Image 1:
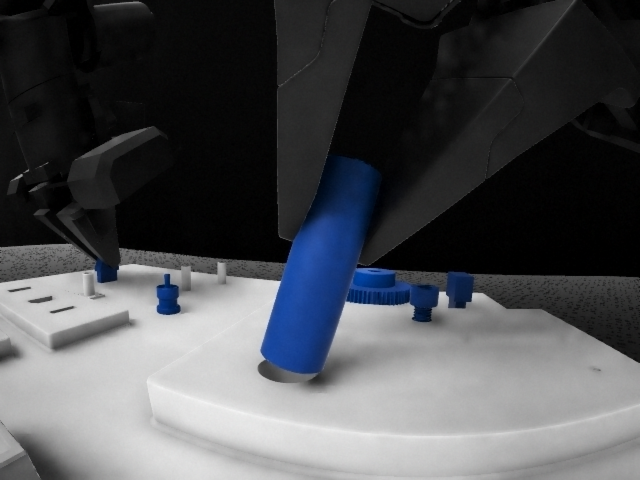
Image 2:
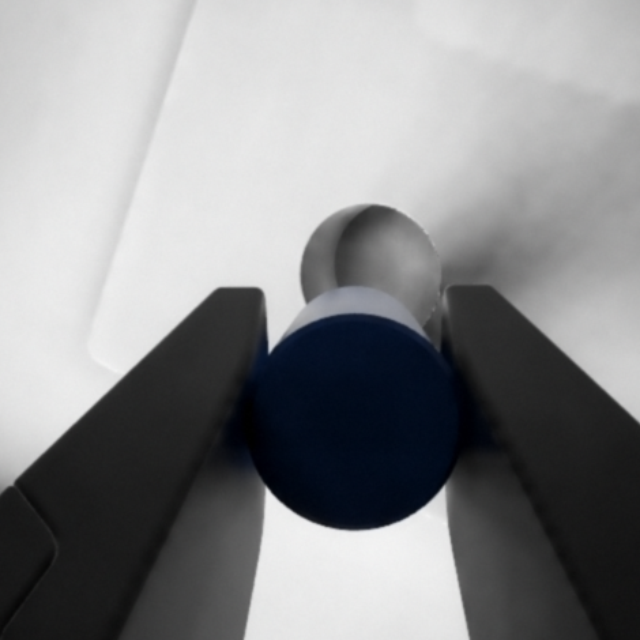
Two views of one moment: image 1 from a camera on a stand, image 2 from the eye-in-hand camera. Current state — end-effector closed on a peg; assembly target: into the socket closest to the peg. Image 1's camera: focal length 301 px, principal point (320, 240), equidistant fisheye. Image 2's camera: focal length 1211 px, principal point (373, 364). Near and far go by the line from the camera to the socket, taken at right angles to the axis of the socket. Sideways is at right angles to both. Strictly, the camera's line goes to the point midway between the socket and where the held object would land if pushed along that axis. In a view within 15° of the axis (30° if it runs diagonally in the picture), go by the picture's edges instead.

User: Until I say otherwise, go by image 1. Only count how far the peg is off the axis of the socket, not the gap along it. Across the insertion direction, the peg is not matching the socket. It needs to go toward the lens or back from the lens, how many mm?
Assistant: Back from the lens, 8 mm.

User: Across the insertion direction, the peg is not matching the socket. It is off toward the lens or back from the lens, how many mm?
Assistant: Toward the lens, 8 mm.

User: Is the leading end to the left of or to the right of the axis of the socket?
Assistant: Right

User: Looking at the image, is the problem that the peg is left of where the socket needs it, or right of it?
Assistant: It's right of it.

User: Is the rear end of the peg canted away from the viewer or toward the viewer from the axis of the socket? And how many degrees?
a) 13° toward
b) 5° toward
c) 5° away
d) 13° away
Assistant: c

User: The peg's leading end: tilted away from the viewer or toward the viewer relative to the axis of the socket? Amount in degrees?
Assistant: Toward, 5°

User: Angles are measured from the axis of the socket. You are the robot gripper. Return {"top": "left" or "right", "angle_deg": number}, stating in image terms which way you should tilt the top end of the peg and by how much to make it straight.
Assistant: {"top": "left", "angle_deg": 15}

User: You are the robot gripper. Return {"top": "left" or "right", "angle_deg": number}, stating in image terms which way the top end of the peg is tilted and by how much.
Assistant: {"top": "right", "angle_deg": 15}
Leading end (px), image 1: (291, 360)
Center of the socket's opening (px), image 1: (288, 367)
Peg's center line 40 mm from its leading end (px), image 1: (340, 203)
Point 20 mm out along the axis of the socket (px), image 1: (289, 298)
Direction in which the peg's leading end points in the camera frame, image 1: [-0.30, 0.95, -0.07]
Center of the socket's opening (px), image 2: (369, 276)
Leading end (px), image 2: (354, 356)
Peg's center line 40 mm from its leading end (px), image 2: (354, 406)
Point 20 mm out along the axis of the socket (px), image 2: (317, 296)
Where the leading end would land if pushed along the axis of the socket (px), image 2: (369, 348)
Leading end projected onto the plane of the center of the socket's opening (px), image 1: (291, 382)
